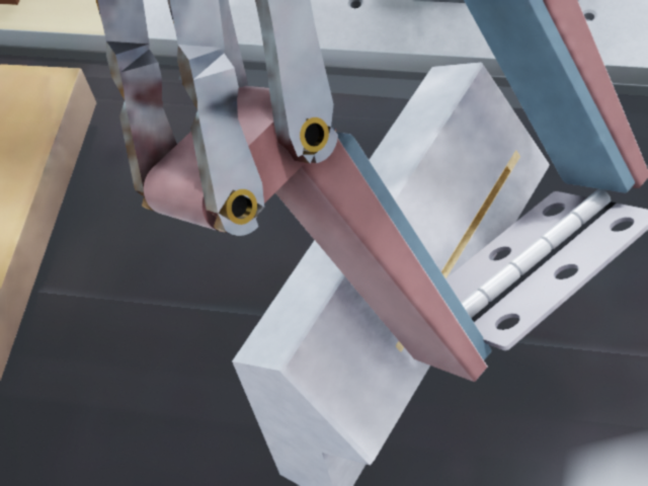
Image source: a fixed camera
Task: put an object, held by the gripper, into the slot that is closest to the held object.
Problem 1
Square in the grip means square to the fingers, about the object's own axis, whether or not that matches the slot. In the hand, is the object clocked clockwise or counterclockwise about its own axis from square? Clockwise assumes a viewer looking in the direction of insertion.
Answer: clockwise
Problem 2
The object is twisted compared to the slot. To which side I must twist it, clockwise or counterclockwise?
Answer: Counterclockwise
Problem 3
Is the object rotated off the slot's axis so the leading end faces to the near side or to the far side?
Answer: far side
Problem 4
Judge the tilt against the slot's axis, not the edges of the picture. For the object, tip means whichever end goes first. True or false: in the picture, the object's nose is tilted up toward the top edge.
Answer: True
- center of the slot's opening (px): [460, 246]
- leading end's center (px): [483, 250]
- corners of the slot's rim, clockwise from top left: [506, 165], [510, 171], [411, 333], [407, 328]
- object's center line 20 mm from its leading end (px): [543, 267]
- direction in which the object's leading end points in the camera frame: [-0.54, -0.17, 0.82]
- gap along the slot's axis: 6.5 mm
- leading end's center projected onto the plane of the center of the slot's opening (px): [462, 249]
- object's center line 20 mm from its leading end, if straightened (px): [553, 255]
